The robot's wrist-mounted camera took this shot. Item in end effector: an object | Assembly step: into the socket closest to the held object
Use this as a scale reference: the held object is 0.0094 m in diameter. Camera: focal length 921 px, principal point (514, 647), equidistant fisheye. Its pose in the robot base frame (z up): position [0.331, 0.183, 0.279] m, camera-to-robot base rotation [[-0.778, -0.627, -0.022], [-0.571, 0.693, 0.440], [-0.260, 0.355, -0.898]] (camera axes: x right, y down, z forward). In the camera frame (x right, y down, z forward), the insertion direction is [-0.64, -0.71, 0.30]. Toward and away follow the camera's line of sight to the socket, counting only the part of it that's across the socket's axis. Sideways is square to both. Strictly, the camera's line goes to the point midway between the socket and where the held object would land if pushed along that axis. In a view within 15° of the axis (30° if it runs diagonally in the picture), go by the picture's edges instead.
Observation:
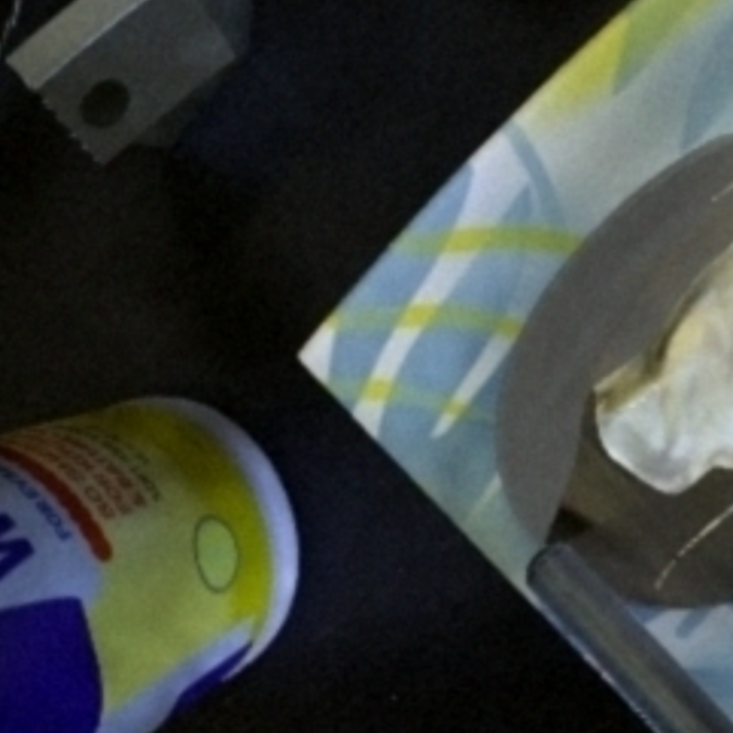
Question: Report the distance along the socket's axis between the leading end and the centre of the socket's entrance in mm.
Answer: 185.5 mm
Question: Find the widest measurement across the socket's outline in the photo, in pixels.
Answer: 55
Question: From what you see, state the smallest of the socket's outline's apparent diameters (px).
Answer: 43
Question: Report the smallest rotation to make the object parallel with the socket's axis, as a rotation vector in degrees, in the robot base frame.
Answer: [0, -2, 0]
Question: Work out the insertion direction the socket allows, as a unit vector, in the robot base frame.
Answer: [0.94, 0.00, -0.35]
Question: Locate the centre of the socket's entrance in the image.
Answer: (104, 104)
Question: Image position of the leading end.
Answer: (539, 556)
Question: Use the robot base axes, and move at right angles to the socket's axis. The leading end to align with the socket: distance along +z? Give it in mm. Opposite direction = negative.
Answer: -3.7
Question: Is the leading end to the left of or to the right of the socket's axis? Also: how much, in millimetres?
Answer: 2.4 mm left
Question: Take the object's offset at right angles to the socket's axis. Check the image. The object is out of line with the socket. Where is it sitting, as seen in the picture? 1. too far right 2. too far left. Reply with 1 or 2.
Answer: 2
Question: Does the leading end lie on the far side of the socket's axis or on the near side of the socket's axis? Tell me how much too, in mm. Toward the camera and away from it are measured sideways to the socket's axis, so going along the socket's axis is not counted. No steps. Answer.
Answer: 3.3 mm to the near side
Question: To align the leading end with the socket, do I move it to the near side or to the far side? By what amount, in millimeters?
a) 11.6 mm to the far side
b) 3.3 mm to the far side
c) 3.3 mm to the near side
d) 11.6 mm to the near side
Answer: b
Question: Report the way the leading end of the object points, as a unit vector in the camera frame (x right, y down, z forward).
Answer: [-0.62, -0.71, 0.32]
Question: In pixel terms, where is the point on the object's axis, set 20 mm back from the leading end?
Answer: (623, 647)
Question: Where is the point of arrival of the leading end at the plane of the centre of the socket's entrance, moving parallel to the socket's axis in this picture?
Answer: (91, 104)
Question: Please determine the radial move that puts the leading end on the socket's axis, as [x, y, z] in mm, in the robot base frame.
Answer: [-1.4, -1.0, -3.7]
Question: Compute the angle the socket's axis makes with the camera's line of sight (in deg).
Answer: 30.7
